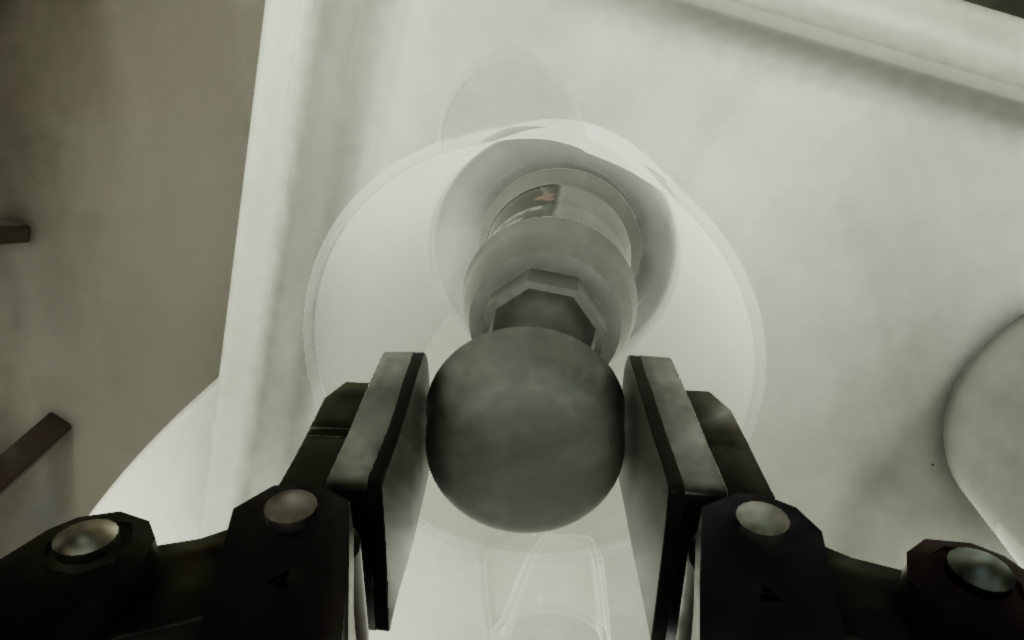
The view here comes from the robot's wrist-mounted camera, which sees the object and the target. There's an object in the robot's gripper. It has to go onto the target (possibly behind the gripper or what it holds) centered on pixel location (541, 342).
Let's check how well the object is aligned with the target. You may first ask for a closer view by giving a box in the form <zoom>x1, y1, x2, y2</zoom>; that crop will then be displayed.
<zoom>320, 200, 650, 530</zoom>
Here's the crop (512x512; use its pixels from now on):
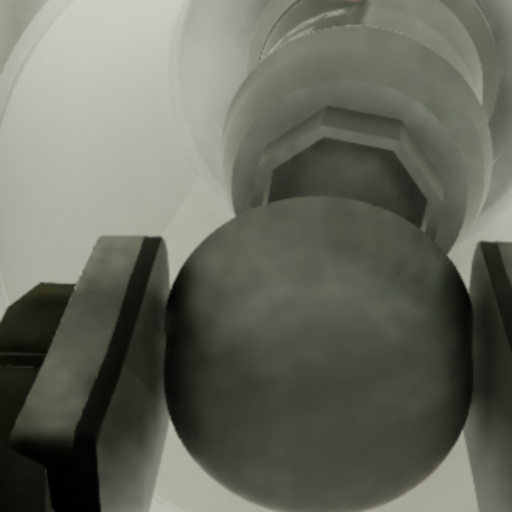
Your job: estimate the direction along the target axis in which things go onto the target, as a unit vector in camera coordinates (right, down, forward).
[0.11, -0.36, 0.93]
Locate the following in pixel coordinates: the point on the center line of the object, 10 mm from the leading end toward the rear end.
[317, 394]
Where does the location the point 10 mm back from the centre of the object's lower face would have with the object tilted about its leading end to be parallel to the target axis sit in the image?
[308, 390]
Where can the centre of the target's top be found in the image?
[342, 220]
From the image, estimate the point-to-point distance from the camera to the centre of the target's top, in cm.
14.4 cm
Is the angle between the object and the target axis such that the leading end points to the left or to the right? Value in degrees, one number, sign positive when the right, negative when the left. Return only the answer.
-5
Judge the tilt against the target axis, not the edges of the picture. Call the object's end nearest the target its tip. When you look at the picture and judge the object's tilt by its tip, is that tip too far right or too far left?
The tip is too far left.
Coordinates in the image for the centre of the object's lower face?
[318, 338]
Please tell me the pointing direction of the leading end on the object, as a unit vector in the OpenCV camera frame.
[0.03, -0.40, 0.92]
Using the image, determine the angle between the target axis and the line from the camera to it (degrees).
23°
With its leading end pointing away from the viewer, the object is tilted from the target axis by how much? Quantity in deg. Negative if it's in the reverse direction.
-1
